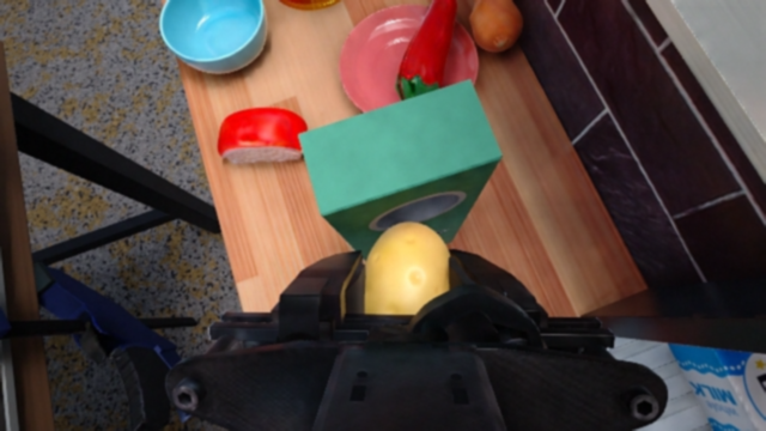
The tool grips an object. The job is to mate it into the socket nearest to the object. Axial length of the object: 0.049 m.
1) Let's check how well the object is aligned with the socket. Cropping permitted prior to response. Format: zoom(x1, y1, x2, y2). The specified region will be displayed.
zoom(310, 190, 490, 370)
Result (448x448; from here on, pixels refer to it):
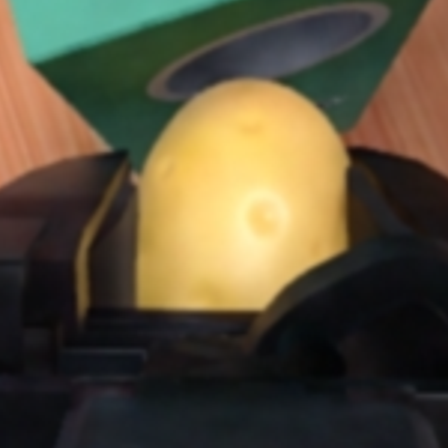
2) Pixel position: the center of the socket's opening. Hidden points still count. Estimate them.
[268, 54]
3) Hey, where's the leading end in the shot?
[254, 81]
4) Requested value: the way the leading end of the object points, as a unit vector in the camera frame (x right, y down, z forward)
[0.08, -0.97, 0.24]
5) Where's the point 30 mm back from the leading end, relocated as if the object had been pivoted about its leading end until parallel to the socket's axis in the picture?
[322, 280]
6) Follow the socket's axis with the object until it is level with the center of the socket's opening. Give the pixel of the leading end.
[248, 62]
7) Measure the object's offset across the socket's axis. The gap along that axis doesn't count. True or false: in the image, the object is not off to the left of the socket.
False
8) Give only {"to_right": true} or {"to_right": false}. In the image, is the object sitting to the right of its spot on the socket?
{"to_right": false}
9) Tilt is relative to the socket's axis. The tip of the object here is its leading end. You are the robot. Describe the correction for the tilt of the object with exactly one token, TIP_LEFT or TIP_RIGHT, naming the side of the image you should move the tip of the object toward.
TIP_LEFT
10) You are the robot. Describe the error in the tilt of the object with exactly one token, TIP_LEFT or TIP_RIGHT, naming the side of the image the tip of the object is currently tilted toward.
TIP_RIGHT
